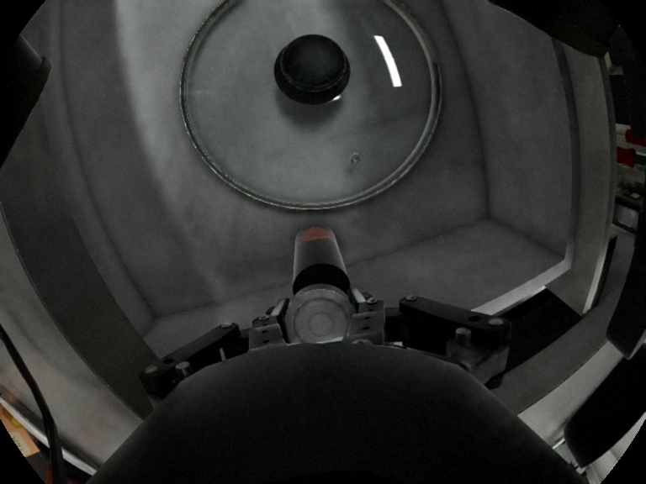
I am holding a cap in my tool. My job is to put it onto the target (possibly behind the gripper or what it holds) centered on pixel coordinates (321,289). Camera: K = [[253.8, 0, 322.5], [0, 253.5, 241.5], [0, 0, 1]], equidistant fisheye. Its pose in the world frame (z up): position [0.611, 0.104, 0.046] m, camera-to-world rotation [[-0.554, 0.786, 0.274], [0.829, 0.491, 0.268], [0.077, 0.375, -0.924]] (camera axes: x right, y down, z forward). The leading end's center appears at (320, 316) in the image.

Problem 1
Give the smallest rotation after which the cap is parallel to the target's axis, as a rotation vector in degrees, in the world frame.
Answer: [-13, 14, 0]
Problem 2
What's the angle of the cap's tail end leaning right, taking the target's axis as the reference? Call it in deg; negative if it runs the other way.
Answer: -1
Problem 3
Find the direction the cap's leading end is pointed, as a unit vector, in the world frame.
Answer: [0.24, 0.21, -0.95]
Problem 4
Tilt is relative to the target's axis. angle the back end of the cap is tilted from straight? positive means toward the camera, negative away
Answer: +19°
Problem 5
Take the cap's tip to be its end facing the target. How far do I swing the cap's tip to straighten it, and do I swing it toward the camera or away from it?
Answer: 19°, toward the camera
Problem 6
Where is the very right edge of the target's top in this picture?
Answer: (350, 285)
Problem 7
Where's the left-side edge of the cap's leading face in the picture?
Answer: (287, 319)
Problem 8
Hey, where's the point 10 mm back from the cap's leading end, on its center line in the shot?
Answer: (321, 322)
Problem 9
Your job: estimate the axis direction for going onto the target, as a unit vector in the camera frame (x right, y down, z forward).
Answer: [-0.08, -0.38, 0.92]
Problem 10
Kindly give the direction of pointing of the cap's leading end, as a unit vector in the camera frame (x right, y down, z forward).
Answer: [-0.02, -0.07, 1.00]
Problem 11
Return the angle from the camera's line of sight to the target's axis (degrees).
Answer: 33
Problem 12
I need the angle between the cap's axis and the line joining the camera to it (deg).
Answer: 21
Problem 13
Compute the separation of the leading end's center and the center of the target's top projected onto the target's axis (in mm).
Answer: 29.4
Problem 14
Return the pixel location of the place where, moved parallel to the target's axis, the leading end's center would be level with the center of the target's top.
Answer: (317, 289)
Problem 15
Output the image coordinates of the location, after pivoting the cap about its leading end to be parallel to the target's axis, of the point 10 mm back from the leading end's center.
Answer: (321, 327)
